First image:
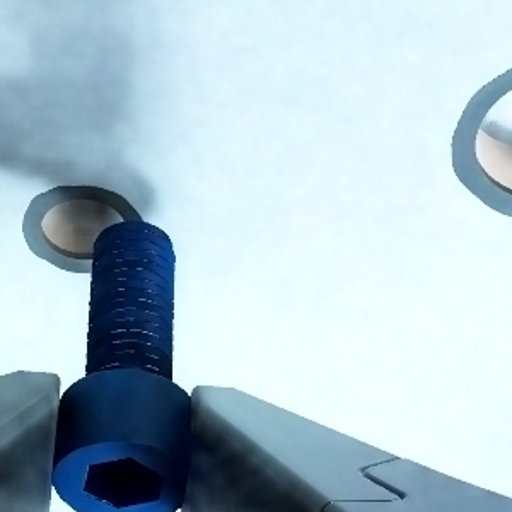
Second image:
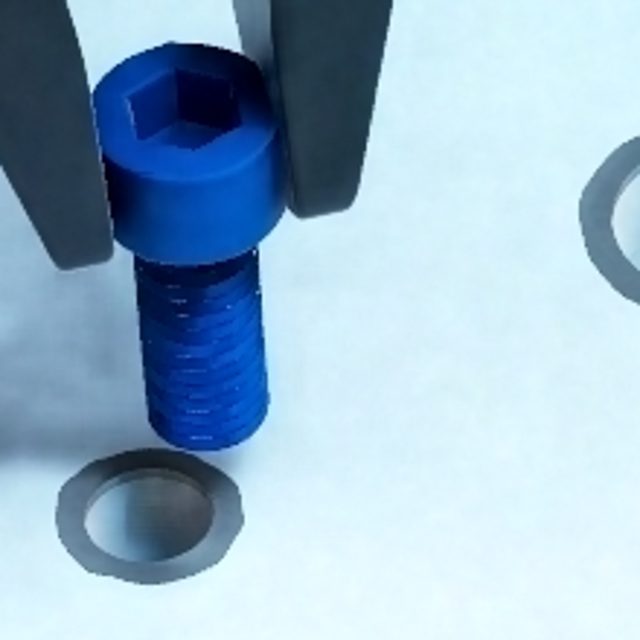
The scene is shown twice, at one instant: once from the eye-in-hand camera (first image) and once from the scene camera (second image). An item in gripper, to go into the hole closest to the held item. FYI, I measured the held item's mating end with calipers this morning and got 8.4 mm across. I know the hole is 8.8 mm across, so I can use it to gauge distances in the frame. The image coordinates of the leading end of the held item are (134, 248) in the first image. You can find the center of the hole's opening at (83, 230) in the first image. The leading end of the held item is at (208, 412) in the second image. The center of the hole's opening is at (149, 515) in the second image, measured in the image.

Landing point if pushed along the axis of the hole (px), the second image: (213, 467)
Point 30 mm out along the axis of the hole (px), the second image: (121, 190)
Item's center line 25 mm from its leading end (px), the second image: (187, 151)
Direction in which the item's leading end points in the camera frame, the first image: [0.02, -0.73, 0.68]
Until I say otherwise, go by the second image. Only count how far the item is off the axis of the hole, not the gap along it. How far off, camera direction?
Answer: 4.0 mm too far from the camera.
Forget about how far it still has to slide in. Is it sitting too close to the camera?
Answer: No
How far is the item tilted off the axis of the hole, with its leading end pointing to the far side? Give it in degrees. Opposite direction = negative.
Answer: 3
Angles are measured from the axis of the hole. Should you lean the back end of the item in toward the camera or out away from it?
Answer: away
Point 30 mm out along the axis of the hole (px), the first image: (68, 465)
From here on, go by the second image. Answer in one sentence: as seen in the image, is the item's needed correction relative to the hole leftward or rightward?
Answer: Its needed correction is leftward.
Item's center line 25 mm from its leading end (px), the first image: (123, 456)
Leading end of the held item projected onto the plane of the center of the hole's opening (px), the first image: (135, 211)
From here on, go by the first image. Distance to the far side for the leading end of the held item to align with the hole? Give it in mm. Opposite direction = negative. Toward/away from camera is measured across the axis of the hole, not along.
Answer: 3.1
